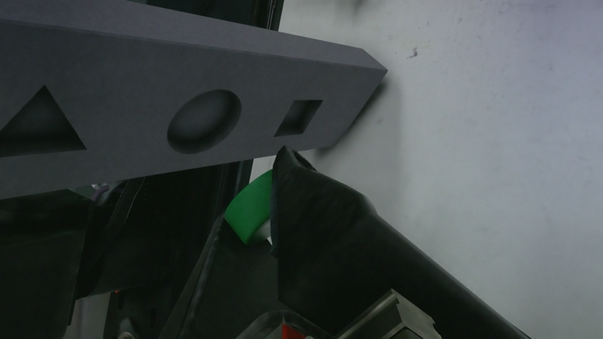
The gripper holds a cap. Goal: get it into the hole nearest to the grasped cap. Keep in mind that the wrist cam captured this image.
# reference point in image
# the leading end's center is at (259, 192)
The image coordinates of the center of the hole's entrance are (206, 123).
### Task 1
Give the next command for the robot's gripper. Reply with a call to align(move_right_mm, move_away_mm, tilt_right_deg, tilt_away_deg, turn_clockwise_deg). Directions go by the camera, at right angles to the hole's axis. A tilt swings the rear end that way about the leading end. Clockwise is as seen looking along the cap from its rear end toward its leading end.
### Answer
align(0.8, 4.5, 0, -7, 0)

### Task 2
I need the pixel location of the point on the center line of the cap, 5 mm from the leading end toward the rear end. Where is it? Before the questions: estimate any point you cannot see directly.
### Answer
(267, 203)

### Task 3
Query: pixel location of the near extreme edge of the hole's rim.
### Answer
(188, 101)

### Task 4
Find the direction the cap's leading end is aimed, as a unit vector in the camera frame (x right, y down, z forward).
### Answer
[-0.63, -0.73, 0.27]

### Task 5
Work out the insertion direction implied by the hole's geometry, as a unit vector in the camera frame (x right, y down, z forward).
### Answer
[-0.61, -0.69, 0.39]

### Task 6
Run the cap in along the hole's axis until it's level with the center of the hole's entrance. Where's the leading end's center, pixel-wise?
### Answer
(200, 119)

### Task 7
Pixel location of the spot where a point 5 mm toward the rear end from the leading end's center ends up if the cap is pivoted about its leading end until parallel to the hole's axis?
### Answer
(267, 202)
